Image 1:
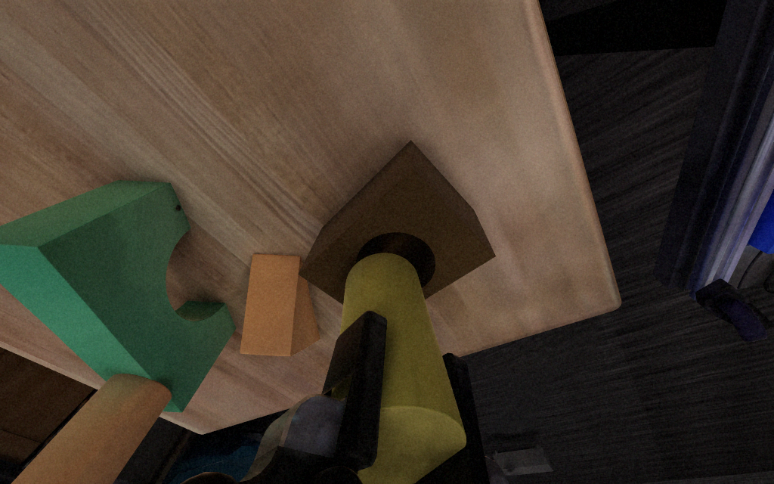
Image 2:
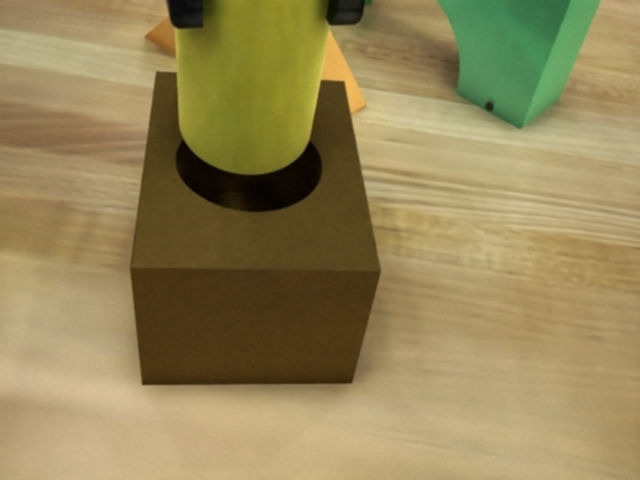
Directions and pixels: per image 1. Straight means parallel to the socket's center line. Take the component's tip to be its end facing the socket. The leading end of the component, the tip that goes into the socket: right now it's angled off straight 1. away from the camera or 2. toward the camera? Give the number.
1
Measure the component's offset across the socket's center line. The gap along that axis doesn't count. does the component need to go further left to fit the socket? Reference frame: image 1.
no
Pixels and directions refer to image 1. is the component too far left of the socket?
yes
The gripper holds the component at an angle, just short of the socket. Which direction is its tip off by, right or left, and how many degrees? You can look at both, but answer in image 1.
Left, 7 degrees
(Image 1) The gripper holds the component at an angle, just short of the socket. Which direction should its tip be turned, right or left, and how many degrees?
Right, 7 degrees
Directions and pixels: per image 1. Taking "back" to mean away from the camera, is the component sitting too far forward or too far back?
too far back
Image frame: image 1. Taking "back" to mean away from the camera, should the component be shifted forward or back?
forward
